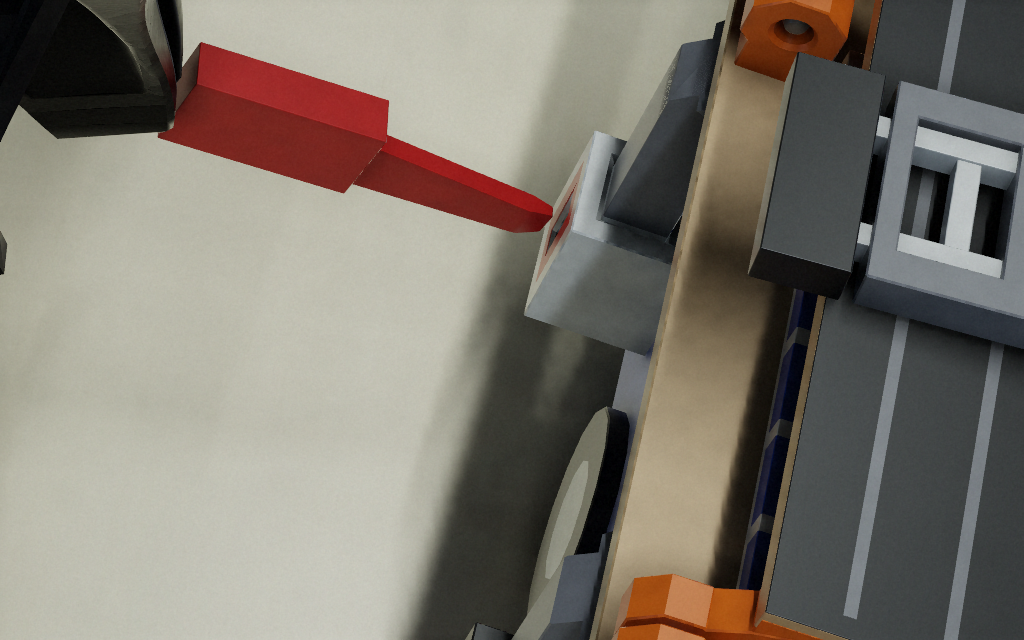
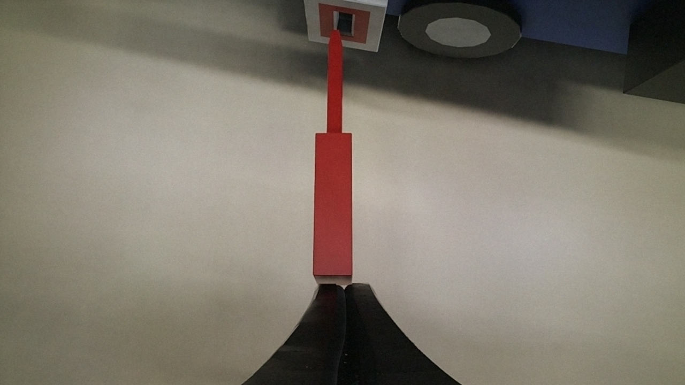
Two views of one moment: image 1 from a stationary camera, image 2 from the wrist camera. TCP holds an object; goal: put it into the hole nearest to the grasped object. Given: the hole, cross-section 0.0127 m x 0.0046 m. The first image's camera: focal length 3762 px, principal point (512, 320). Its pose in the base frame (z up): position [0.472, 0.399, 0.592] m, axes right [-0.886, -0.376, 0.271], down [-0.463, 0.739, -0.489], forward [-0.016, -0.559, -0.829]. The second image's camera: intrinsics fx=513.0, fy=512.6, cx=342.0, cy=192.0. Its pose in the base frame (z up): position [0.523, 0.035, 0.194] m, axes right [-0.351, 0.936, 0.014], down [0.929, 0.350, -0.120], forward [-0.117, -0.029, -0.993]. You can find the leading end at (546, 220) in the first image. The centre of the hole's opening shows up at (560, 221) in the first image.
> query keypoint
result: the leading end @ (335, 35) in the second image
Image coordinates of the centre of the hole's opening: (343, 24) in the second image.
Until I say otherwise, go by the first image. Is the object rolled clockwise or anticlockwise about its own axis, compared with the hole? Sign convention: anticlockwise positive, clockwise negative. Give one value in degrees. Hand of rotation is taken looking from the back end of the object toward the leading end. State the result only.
3
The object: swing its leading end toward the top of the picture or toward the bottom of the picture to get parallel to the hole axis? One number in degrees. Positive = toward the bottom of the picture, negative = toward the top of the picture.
2
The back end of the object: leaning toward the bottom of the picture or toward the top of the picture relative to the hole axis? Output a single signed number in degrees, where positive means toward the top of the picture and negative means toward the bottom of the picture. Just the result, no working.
-2
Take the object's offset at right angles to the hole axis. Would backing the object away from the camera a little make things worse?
Yes
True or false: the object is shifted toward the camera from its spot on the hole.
False
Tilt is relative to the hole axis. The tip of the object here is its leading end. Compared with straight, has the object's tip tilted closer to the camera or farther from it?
Farther from the camera.
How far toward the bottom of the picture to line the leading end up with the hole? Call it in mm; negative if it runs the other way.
-0.5
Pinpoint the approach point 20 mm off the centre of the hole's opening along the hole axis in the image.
(452, 185)
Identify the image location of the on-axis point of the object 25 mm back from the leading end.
(418, 181)
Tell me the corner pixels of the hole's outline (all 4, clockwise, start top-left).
(573, 191), (567, 214), (547, 252), (553, 229)
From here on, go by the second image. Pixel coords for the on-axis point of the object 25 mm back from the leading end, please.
(335, 113)
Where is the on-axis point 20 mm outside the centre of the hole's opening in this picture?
(331, 91)
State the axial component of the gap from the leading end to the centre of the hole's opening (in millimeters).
2.0 mm
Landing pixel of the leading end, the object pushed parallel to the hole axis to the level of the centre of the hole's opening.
(336, 28)
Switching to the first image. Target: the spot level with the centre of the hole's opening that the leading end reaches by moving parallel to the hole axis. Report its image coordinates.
(557, 223)
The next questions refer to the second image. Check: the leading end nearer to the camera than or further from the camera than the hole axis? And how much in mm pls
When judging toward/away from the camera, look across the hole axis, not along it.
further, 3.8 mm
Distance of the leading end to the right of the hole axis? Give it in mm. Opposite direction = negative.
-1.7
